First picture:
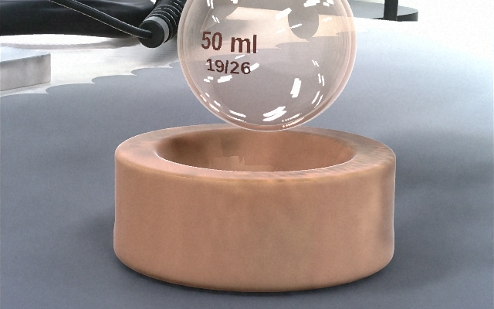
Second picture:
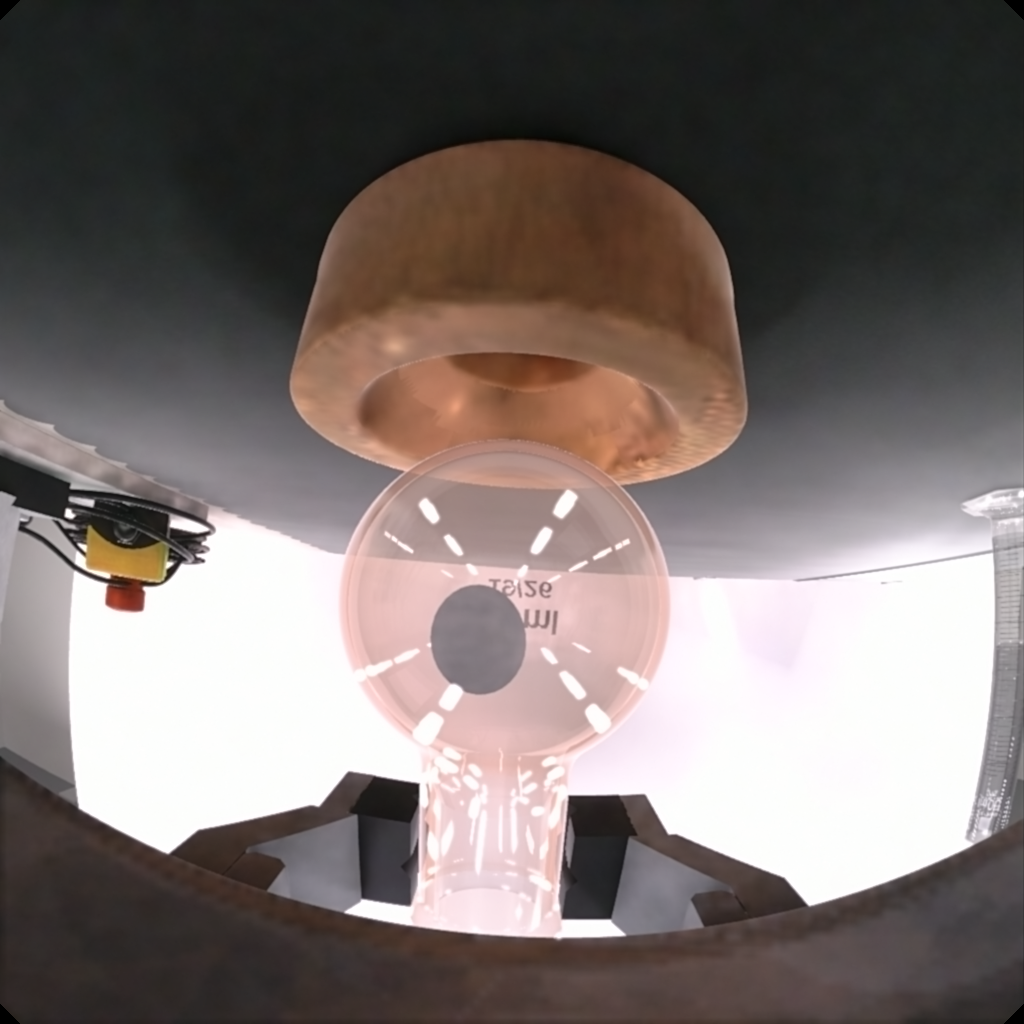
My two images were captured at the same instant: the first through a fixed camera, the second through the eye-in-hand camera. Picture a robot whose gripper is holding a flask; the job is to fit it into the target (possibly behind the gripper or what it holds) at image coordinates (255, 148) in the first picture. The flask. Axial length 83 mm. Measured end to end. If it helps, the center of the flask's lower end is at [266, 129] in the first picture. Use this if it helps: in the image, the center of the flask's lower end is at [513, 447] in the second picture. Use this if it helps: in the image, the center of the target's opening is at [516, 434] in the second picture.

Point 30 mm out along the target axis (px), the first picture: [257, 43]
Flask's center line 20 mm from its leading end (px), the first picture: [266, 60]
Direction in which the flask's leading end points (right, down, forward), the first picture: [0.00, 0.97, 0.24]
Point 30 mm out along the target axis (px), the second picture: [505, 607]
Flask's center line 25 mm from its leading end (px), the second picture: [504, 604]
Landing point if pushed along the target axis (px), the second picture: [515, 421]
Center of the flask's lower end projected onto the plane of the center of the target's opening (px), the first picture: [266, 144]
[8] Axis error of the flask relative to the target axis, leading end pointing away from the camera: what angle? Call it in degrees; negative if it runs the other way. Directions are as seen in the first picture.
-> 2
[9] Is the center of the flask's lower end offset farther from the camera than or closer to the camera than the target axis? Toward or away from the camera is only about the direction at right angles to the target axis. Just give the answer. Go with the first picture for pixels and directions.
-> Farther
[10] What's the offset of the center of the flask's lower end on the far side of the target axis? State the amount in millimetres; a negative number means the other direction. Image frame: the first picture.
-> 5.5
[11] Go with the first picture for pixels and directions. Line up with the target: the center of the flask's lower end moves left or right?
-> Left
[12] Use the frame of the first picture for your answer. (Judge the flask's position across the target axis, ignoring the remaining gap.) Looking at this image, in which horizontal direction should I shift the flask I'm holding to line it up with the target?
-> To the left.
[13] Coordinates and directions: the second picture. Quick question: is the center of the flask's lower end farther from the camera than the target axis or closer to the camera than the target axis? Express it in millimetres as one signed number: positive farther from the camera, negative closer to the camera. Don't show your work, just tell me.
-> -6.2
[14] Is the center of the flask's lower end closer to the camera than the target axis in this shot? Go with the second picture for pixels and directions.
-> Yes
